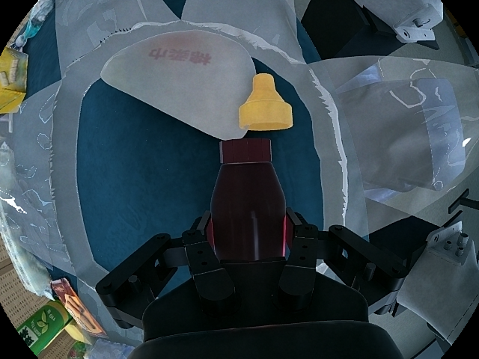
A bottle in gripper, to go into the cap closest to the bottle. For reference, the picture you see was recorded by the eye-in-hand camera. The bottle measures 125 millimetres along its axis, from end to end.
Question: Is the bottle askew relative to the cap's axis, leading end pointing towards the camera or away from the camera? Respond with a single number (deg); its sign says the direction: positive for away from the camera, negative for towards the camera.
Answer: 1
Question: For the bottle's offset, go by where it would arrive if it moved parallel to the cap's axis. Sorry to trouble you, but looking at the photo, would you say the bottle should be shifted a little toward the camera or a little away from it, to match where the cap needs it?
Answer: away
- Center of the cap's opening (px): (266, 127)
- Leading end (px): (245, 140)
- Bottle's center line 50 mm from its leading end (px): (248, 208)
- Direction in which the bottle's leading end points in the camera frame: [-0.05, -0.99, -0.11]
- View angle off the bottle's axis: 85 degrees
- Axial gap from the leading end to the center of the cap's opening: 12.1 mm
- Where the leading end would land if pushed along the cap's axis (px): (244, 124)
